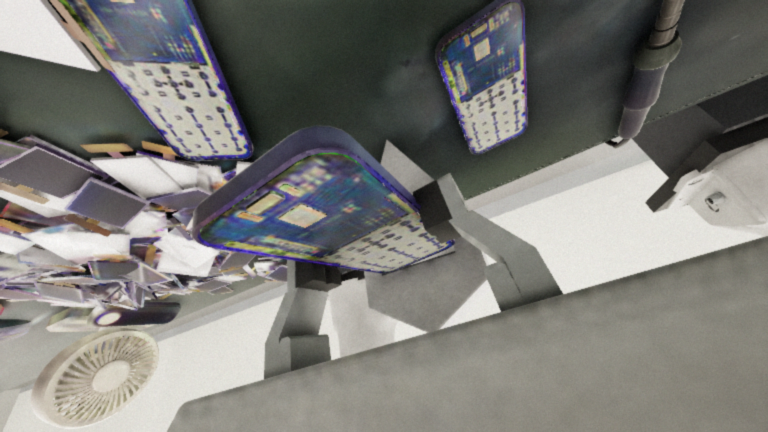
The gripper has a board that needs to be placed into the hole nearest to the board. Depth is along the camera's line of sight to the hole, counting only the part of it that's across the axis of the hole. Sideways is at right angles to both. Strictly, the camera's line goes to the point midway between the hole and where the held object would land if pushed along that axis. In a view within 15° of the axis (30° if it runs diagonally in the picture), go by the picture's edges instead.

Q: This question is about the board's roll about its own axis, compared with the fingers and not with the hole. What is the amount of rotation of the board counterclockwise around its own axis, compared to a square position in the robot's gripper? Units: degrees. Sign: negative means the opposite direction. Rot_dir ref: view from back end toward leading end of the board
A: 1

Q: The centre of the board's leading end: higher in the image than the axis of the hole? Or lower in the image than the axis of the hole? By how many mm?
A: higher, 3.0 mm

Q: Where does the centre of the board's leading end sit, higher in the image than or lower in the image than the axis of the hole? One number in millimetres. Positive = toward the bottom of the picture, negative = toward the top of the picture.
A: -3.0

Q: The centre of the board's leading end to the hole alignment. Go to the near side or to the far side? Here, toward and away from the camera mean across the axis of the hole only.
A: far side

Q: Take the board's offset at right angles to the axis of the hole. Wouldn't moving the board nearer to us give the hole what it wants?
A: No

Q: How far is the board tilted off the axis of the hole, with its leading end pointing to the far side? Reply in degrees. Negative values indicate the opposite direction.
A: 3

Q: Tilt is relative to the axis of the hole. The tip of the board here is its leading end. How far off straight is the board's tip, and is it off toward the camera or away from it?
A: 3°, away from the camera

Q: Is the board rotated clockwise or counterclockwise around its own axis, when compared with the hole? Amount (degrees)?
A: counterclockwise, 5 degrees

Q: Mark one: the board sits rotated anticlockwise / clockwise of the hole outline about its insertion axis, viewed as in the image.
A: anticlockwise

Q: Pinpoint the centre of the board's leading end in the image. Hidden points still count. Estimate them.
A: (419,254)

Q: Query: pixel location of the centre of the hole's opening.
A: (414,257)

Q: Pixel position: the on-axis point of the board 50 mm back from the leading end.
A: (380,238)

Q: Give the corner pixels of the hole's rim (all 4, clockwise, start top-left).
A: (379,261), (450,237), (455,252), (381,275)

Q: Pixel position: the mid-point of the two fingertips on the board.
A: (367,220)

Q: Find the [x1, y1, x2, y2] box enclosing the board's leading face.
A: [392, 238, 449, 271]

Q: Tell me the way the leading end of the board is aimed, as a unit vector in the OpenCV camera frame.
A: [0.46, 0.28, 0.84]

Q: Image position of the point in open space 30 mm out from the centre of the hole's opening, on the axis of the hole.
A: (393,245)

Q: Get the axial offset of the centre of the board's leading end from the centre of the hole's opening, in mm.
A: 1.8 mm

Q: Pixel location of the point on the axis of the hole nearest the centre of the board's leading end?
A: (413,256)

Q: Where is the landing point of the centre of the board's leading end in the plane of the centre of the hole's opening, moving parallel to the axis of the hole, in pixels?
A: (420,255)
